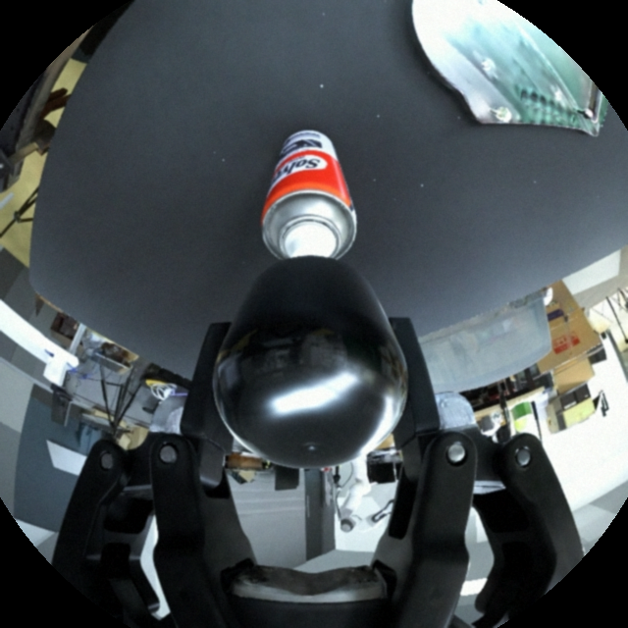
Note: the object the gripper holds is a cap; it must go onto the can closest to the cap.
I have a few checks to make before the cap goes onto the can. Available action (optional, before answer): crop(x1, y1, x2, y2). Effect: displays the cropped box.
crop(120, 160, 470, 510)
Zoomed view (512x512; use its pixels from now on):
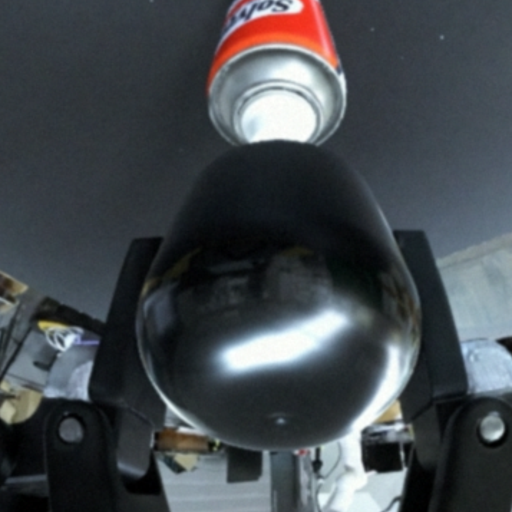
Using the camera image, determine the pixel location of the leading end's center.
(279, 238)
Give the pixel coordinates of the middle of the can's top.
(276, 148)
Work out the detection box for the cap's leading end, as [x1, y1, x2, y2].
[178, 139, 379, 313]
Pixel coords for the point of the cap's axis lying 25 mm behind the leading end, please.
(279, 302)
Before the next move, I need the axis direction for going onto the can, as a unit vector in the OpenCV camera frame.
[-0.02, -0.81, 0.59]
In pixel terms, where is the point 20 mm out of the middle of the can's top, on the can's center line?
(277, 196)
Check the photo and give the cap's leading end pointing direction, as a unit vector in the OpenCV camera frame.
[-0.01, -0.48, 0.88]
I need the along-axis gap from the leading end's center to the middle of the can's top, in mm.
34
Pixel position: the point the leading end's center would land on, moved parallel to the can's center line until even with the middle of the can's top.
(278, 150)
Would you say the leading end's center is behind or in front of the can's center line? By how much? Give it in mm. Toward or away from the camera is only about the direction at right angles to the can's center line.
1 mm behind
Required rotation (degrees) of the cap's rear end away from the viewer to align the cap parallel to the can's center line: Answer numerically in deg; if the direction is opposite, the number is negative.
+25
